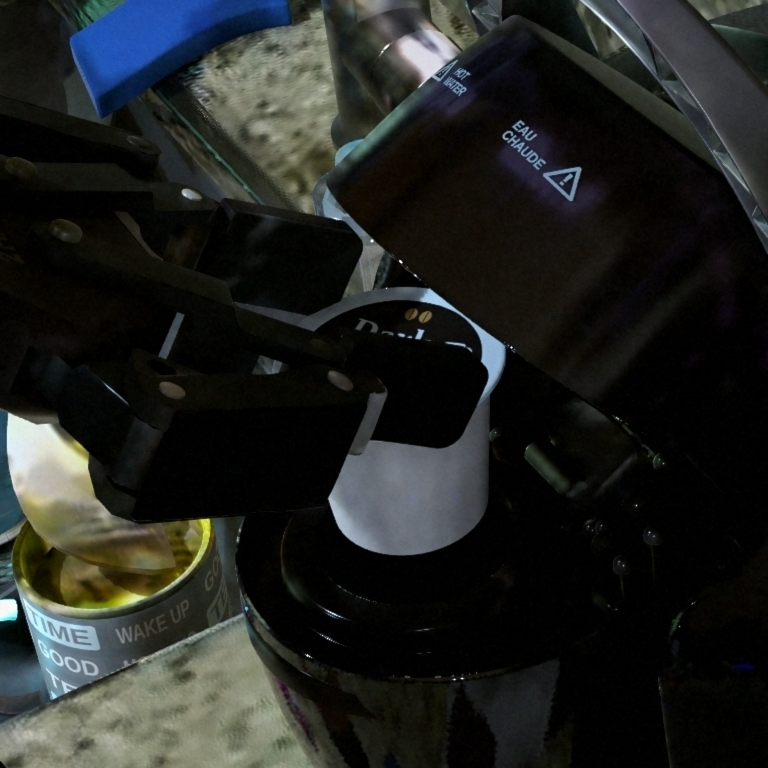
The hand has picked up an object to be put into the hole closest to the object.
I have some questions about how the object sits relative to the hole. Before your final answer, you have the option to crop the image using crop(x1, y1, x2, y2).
crop(240, 330, 570, 660)
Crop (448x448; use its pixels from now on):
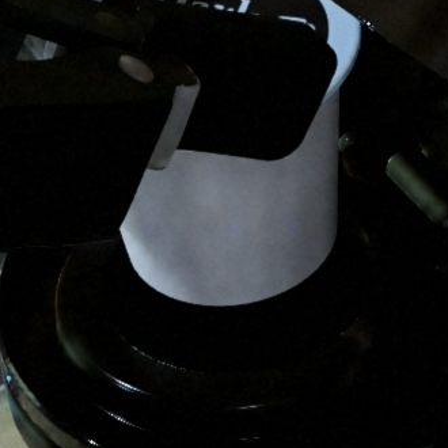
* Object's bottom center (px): (232,232)
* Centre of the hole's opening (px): (239,276)
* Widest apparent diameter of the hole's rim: 272 px
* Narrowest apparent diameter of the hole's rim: 183 px
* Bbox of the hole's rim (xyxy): [104, 185, 375, 372]
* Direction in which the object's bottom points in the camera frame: [0.12, 0.76, 0.64]
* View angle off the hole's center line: 48 degrees
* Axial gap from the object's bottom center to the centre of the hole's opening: 0.007 m
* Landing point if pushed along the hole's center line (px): (236,260)
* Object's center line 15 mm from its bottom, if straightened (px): (222,166)
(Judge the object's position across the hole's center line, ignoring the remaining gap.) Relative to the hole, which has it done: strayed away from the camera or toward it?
away
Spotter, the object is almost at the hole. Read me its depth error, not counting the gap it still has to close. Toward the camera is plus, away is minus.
-4 mm
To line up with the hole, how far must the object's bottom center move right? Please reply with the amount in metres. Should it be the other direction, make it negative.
0.000
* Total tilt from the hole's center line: 1 degree
